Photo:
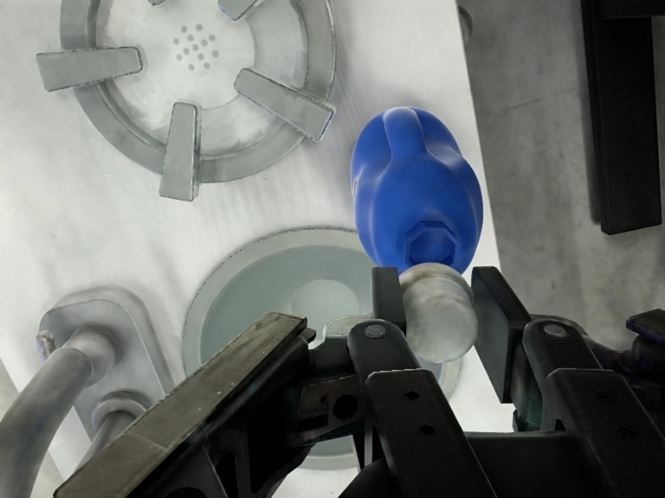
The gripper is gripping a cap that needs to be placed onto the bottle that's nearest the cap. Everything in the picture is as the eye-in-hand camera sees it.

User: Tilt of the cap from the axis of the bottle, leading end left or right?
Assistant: Left
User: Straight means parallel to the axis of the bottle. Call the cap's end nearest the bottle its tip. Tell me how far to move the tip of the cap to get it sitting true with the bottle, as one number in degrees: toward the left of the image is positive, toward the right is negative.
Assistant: -3°
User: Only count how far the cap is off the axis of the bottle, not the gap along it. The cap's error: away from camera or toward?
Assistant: Away from the camera.
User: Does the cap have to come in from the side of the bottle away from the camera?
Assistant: Yes
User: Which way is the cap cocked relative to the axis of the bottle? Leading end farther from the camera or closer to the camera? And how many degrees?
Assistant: Farther, 7 deg
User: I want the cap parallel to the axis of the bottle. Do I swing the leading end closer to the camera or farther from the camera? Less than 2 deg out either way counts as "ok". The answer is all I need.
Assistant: Closer
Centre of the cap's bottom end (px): (429, 301)
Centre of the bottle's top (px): (432, 253)
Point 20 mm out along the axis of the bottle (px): (440, 276)
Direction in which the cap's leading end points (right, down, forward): [0.02, -0.23, 0.97]
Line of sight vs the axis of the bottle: 23 deg
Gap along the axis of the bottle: 31.2 mm
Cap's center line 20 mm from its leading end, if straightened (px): (438, 334)
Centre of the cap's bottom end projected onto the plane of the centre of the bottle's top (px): (418, 262)
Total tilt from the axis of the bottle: 8 deg
